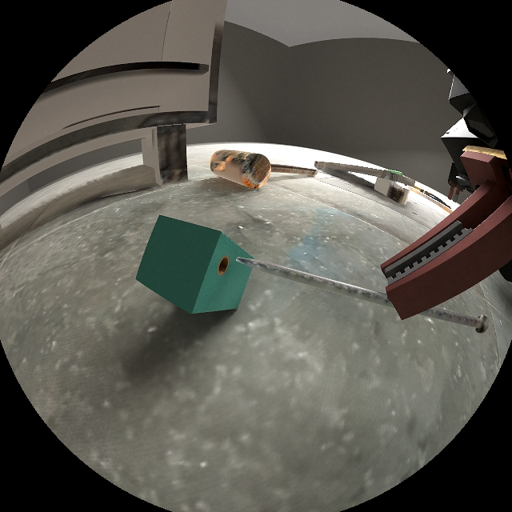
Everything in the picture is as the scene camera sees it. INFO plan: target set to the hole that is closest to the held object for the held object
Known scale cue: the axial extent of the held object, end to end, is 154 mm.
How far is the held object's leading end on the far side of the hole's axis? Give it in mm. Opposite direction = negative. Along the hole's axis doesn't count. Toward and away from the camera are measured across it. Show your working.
Leading end at x=237, y=258, hole at x=223, y=265
Gap along the axis ≈ 1.5 mm
Pushed straight in, it lands at x=234, y=258
Its miss has a component of 7.7 px farther from the camera
Scale that way ≈ 0.92 px/mm
Offset = 7.7 / 0.92 = 8.4 mm
Final answer: 8.4
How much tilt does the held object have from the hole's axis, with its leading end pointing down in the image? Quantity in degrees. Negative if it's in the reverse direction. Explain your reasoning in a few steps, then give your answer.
Leading end at x=237, y=258
50 mm back along its center line: x=341, y=288
If it were straight, that would be at x=340, y=292
The difference has a component of 4.7 px up in the image
At about 2.32 px/mm, that's 4.7 / 2.32 = 2.0 mm
Its tail end leans asin(2.0 / 50) = 2° that way, so its leading end points down in the image
Final answer: 2
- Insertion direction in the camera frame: [-0.91, -0.29, 0.31]
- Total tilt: 2 degrees
